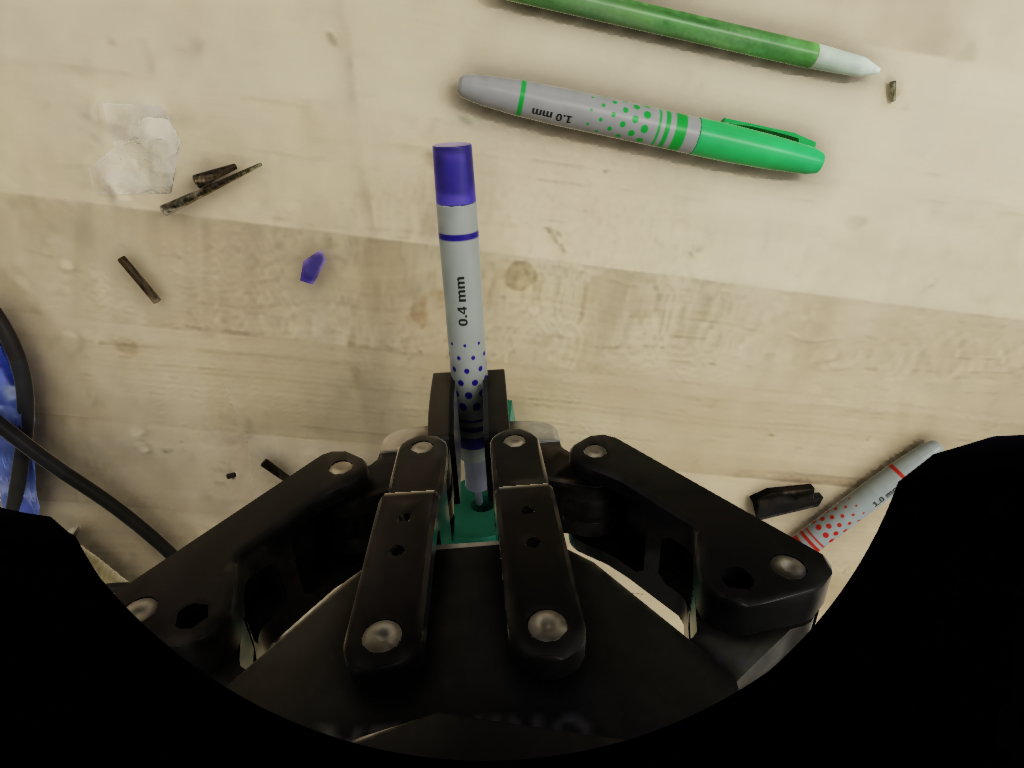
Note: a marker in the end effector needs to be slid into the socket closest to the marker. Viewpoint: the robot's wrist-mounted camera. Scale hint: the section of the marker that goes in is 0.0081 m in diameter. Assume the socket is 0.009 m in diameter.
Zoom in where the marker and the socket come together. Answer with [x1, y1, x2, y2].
[430, 420, 540, 530]
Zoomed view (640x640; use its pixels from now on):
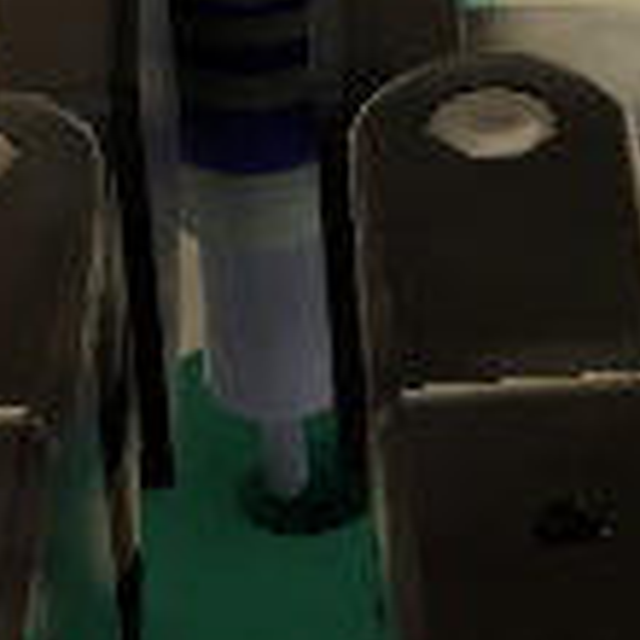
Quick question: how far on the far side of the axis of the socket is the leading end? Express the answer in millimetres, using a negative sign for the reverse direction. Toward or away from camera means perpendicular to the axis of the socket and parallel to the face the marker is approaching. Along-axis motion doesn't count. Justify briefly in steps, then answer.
Leading end at (287, 493), socket at (313, 486)
Gap along the axis ≈ 0.0 mm
Pushed straight in, it lands at (287, 493)
Its miss has a component of 0.3 px toward the camera
Scale that way ≈ 10.31 px/mm
Offset = 0.3 / 10.31 = 0.0 mm
Answer: 0.0
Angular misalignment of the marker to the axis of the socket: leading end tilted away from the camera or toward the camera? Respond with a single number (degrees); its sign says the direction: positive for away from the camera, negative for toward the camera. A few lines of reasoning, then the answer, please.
If it were straight, the marker would be seen about 54° from end-on
It's seen about 51° from end-on
Its back end leans 54 - 51 = 3° toward the camera, so its leading end points away from the camera
Answer: 3
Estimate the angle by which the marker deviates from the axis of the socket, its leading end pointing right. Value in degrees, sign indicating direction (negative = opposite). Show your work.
Leading end at (287, 493)
30 mm back along its center line: (254, 48)
If it were straight, that would be at (188, 43)
The difference has a component of 62.3 px right
At about 18.72 px/mm, that's 62.3 / 18.72 = 3.3 mm
Its back end leans asin(3.3 / 30) = 6° that way, so its leading end points left
Answer: -6
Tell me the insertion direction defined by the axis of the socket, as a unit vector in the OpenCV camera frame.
[0.15, 0.89, 0.43]
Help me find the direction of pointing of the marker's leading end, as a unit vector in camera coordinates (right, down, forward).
[0.03, 0.88, 0.47]
